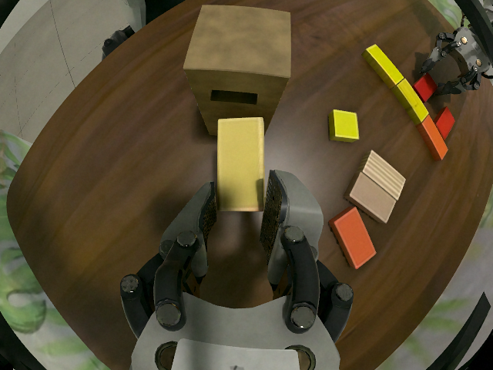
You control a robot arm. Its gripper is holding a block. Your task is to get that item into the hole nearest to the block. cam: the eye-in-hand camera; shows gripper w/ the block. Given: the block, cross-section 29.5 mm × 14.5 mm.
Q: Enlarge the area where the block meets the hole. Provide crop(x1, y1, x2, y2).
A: crop(160, 20, 360, 220)
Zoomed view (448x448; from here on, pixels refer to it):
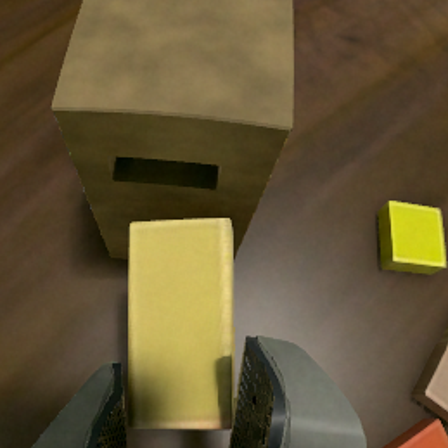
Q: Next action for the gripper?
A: Tilt the block's rear end 6 degrees left and 4 degrees toward the camera, pivoting on its leading end. Roll it 10 degrees clockwise, as seen from its rear end. Move the block 7.1 mm left and 16.4 mm toward the camera. Then push it straight in.
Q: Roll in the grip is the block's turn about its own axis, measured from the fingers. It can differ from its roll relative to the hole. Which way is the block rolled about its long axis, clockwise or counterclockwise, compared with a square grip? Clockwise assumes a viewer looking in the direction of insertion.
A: Counterclockwise
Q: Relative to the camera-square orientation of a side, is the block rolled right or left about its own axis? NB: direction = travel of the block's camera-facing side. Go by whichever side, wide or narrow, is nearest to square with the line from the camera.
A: Left
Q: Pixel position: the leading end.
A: (182, 225)
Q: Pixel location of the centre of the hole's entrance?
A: (163, 172)
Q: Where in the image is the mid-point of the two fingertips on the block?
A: (180, 372)
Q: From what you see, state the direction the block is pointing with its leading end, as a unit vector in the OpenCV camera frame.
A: [0.00, -1.00, -0.01]
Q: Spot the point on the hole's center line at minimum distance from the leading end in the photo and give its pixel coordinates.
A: (160, 201)
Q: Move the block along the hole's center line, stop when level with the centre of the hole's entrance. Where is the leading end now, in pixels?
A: (185, 199)
